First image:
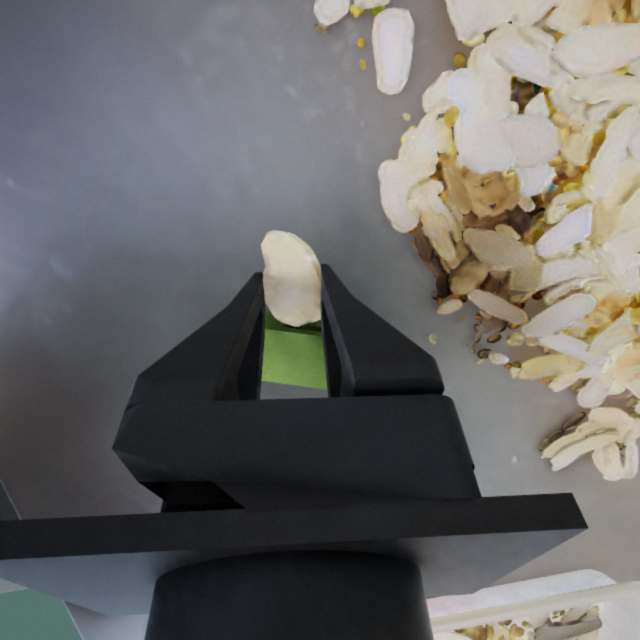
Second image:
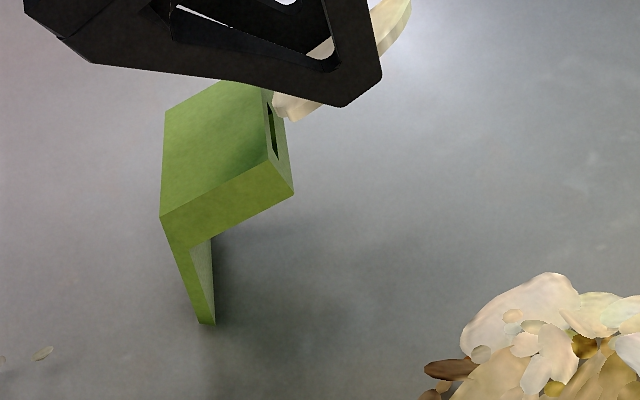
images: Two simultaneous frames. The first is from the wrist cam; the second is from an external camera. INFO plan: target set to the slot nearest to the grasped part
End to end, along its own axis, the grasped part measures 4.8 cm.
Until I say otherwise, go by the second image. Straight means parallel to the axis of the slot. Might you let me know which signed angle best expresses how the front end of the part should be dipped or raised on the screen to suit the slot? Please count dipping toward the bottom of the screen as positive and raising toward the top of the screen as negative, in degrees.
-11°

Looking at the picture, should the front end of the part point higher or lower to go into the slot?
higher

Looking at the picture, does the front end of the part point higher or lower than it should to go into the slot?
lower

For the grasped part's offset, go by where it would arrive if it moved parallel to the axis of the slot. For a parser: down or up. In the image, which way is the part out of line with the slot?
up

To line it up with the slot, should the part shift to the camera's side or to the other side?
the camera's side

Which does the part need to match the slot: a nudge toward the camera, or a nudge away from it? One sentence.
It needs a nudge toward the camera.

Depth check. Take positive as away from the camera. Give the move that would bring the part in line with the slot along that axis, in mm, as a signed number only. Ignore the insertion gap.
-4.2

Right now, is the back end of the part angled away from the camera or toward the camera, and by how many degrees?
Away from the camera, 4 degrees
